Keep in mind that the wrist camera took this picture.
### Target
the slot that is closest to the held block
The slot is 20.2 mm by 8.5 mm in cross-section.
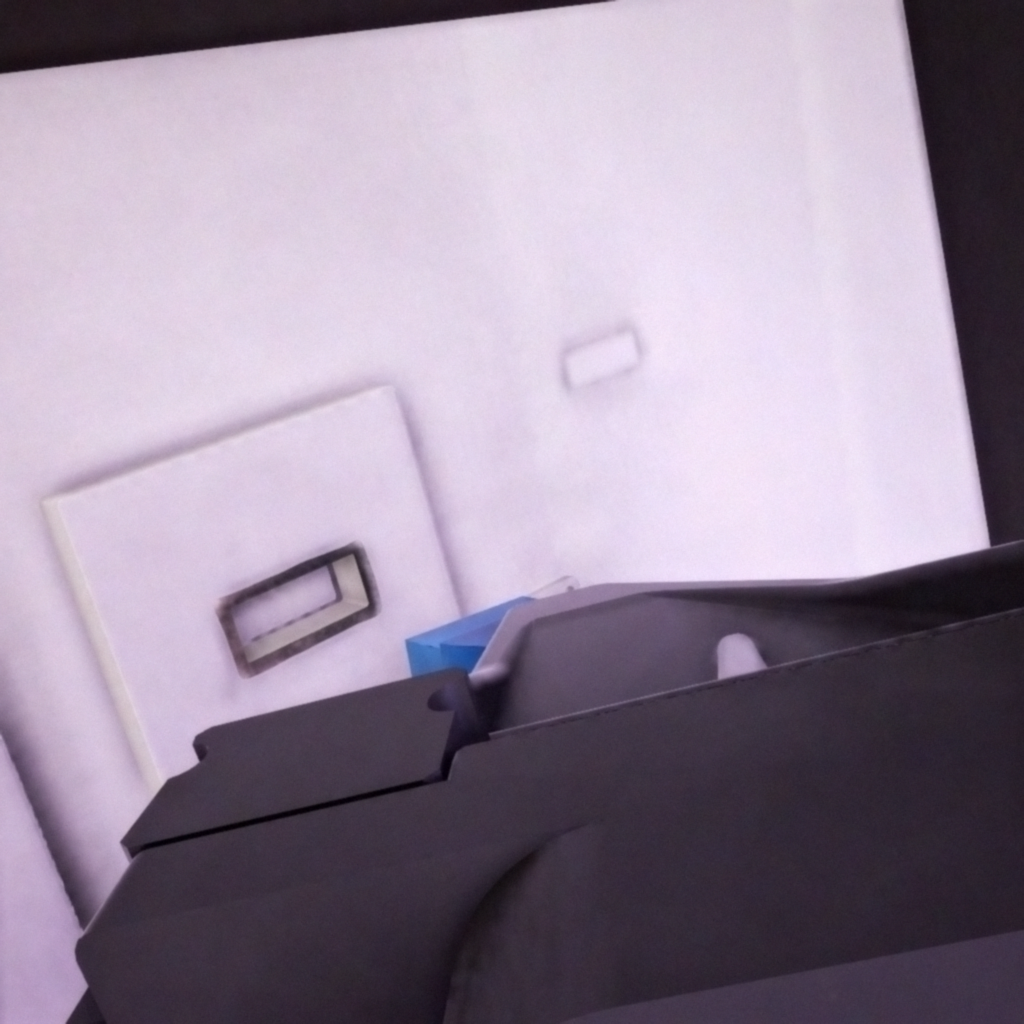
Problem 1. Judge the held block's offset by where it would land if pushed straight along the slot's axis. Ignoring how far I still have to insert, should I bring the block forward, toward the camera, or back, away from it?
I should bring it forward.
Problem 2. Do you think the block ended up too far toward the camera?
No
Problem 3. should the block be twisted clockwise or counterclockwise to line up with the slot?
counterclockwise
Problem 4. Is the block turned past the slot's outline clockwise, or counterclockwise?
clockwise
